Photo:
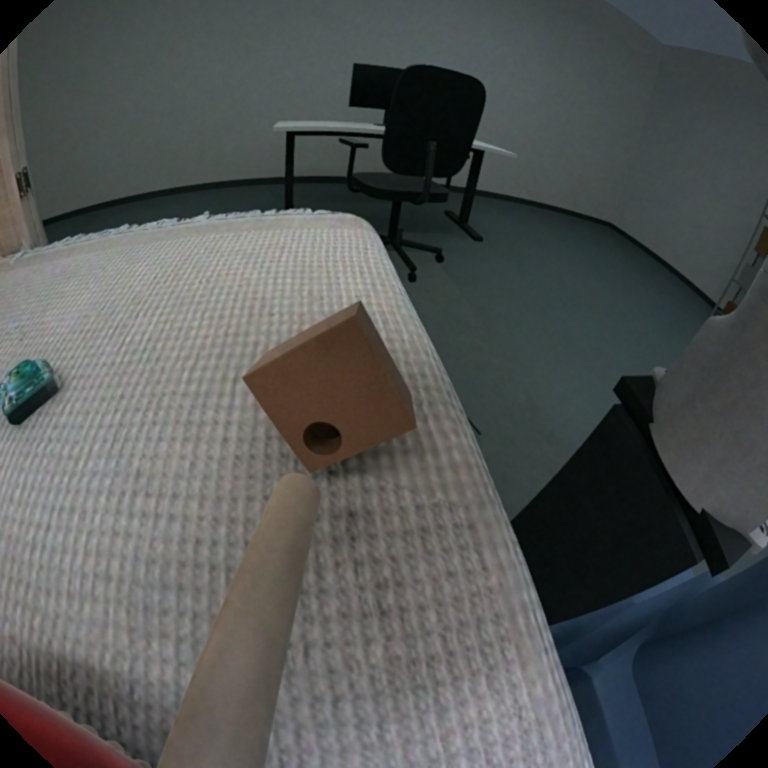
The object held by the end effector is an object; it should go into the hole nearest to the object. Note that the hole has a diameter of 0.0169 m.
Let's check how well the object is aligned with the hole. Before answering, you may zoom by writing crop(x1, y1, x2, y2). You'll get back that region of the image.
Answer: crop(140, 340, 430, 630)
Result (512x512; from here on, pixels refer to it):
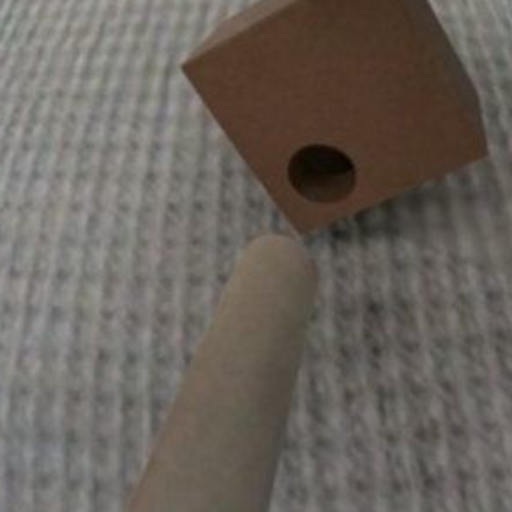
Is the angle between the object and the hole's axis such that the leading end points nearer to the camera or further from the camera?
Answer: Further
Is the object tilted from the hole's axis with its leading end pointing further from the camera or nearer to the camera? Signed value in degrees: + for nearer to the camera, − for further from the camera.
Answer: -9
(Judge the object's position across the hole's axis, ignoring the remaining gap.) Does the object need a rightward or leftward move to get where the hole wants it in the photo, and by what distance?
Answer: Rightward, 2.9 mm
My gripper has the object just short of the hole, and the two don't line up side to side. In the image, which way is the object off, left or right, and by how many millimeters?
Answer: Left, 2.9 mm
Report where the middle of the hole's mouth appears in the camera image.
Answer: (321, 174)
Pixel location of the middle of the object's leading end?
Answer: (281, 264)
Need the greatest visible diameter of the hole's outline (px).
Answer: 70
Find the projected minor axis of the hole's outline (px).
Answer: 58
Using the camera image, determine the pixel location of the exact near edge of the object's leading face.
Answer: (290, 232)
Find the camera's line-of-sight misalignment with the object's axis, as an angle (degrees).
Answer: 34
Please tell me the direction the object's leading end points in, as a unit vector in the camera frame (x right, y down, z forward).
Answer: [-0.03, -0.25, 0.97]
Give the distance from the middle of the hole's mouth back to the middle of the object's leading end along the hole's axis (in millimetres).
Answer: 34.6
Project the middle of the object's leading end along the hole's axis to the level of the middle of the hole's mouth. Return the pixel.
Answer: (310, 170)
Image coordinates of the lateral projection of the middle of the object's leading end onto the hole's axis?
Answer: (295, 269)
